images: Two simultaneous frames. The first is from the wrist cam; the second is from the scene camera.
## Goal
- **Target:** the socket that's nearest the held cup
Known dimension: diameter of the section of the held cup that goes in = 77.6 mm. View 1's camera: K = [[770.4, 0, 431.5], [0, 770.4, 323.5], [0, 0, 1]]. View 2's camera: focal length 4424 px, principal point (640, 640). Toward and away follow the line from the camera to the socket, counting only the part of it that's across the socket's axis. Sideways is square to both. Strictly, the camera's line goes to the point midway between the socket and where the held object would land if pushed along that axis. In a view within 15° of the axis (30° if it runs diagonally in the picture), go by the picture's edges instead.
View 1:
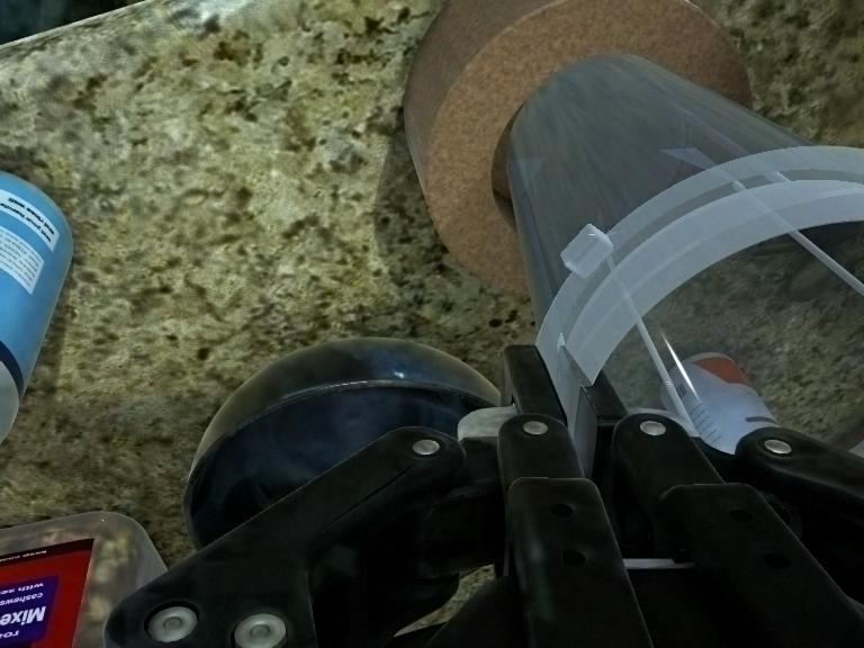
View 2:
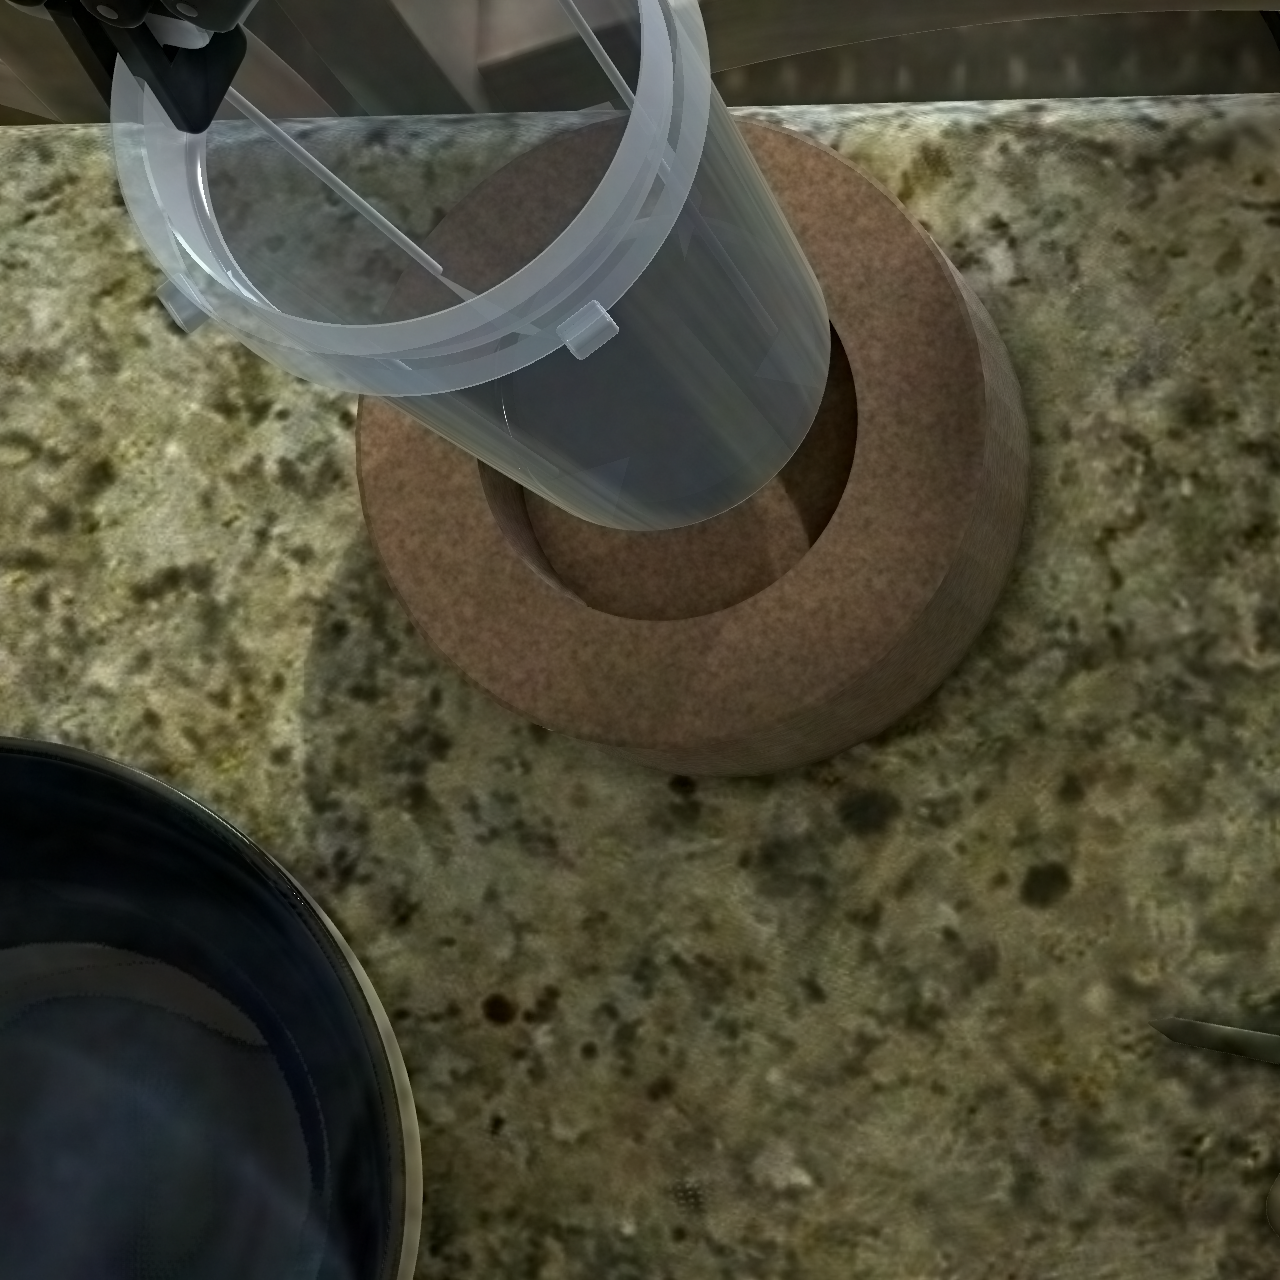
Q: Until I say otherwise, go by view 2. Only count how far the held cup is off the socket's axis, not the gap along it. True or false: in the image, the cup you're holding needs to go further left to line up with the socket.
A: True
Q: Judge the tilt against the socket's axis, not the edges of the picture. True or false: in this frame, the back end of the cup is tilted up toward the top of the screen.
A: True
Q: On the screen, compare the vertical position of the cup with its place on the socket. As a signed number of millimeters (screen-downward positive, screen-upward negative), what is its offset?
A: -11.0 mm
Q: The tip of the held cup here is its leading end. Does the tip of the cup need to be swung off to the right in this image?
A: No.
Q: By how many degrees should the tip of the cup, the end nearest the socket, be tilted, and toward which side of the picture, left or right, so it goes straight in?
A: 3.7° to the left
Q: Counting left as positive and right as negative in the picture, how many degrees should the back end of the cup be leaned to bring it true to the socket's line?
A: -3.7°
